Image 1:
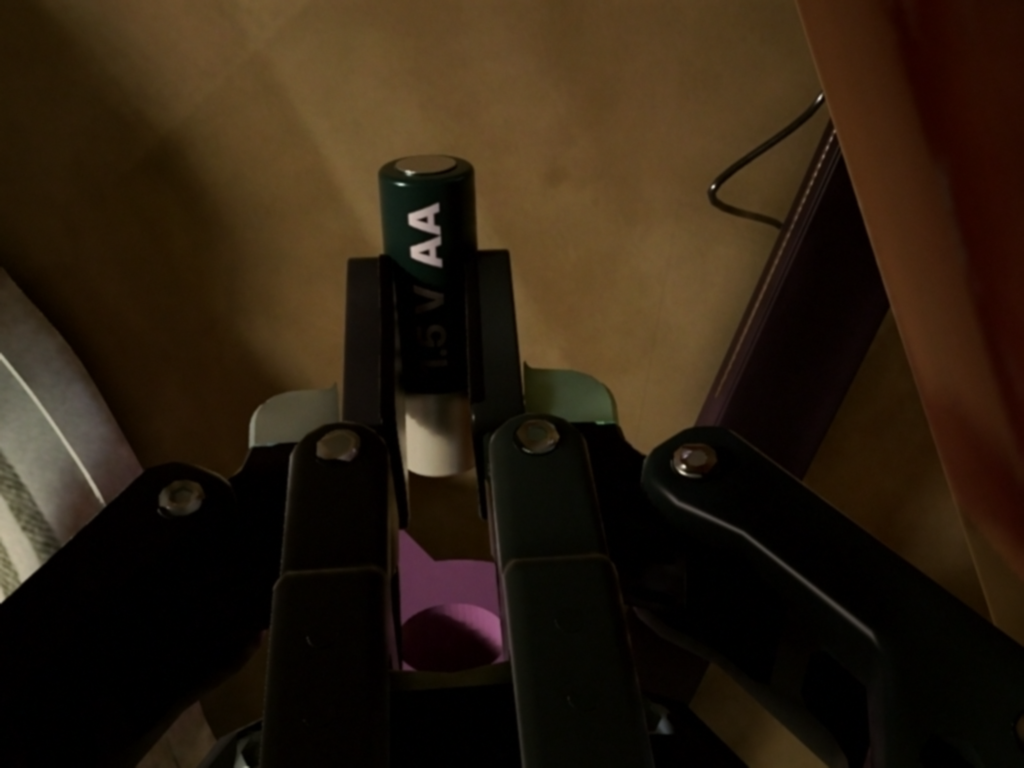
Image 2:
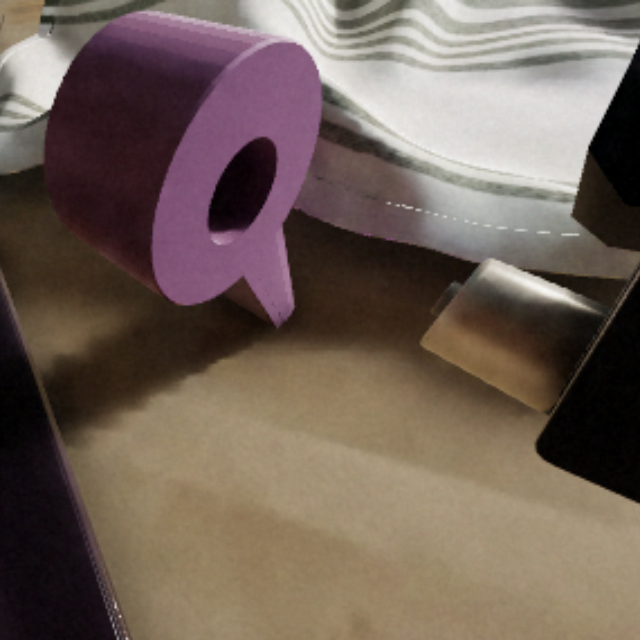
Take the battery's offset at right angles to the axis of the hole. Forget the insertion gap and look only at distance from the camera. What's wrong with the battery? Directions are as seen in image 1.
Too far from the camera.
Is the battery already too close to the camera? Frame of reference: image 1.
No
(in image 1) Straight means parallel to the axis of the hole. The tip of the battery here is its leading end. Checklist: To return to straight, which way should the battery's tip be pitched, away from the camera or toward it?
The tip should be pitched 1.6° away from the camera.
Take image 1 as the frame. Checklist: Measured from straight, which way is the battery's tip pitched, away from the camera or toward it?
The tip is pitched 1.6° toward the camera.
